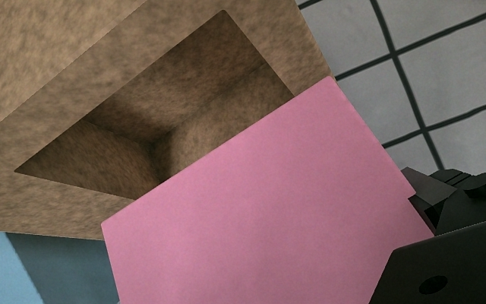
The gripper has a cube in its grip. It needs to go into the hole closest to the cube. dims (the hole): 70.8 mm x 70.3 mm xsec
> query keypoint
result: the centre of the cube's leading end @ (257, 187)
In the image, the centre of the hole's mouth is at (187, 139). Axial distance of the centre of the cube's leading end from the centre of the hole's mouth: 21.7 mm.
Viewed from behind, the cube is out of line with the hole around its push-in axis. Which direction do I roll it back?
Counterclockwise

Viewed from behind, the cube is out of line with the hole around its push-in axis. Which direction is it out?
Clockwise

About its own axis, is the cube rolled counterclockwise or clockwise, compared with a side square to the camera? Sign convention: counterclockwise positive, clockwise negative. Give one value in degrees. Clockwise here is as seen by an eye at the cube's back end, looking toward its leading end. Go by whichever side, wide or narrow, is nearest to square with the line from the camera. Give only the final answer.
12.2

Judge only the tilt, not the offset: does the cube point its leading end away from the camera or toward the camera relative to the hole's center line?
away

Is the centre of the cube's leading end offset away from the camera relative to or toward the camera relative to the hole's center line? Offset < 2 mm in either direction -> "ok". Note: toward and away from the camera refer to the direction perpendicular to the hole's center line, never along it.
away

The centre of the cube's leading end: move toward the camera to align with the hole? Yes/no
yes

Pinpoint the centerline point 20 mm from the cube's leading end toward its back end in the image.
(284, 242)

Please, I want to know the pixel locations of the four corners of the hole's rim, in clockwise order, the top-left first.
(12, 171), (223, 8), (310, 115), (168, 207)

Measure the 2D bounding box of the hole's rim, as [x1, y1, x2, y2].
[12, 8, 310, 207]

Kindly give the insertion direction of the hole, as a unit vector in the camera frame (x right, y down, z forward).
[-0.39, -0.81, 0.44]

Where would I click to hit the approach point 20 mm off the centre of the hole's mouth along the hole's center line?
(209, 191)

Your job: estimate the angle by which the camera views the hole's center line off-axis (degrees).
58.8

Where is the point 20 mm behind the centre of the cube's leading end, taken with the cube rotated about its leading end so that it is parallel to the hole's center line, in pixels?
(284, 243)

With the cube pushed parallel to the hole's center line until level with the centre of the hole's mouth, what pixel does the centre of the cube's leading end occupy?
(231, 135)

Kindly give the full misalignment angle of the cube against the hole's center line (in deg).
2.8
